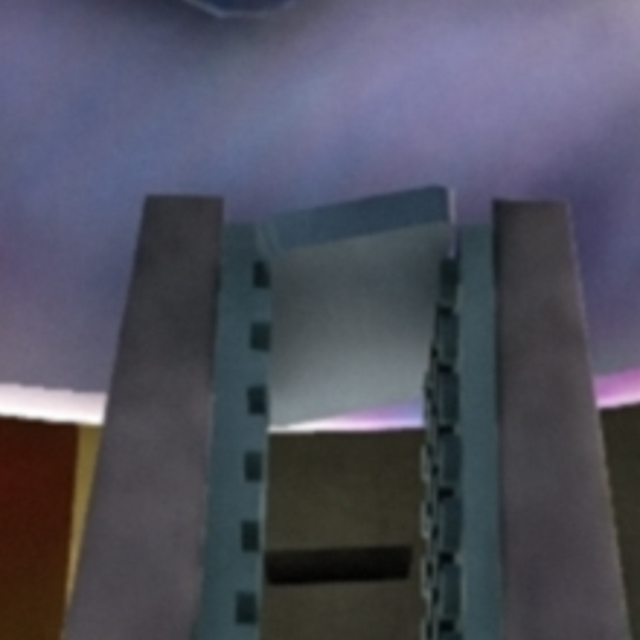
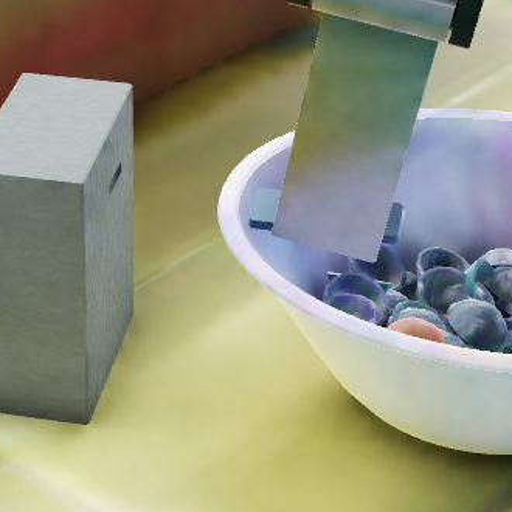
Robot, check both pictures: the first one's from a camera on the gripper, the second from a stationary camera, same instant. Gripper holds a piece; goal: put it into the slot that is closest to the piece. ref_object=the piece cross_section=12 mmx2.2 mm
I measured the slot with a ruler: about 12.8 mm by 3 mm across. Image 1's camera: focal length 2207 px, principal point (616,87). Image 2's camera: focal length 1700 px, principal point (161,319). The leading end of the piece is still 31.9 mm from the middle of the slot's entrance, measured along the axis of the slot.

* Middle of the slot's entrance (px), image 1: (338,565)
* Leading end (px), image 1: (342,402)
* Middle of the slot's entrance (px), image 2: (115,179)
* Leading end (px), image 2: (251,206)
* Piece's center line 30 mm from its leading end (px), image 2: (382,221)
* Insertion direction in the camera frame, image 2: [-0.98, -0.12, 0.17]
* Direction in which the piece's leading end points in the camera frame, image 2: [-0.97, -0.12, 0.20]
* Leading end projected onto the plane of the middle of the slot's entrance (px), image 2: (115,191)
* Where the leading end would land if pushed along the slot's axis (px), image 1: (339,528)

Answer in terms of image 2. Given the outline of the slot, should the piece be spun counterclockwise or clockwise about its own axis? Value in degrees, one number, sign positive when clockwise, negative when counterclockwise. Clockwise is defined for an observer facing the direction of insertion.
11

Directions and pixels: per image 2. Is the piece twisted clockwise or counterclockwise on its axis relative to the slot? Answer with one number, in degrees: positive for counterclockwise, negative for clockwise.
11

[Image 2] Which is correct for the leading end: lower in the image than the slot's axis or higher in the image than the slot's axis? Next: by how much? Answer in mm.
Lower, 2.8 mm

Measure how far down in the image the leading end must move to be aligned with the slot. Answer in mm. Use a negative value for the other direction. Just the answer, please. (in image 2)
-2.8

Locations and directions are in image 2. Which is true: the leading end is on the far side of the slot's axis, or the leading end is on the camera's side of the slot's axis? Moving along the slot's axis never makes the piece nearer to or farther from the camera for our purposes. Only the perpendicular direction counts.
Far side

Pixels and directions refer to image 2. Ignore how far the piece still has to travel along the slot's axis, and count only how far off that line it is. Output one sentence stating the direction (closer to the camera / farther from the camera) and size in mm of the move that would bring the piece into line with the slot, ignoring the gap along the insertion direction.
Move it 1.5 mm closer to the camera.

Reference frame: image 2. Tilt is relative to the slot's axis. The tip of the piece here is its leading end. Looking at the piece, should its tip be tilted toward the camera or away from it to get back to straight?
toward

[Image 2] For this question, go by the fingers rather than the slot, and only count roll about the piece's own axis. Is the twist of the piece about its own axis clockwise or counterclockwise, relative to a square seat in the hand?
Counterclockwise
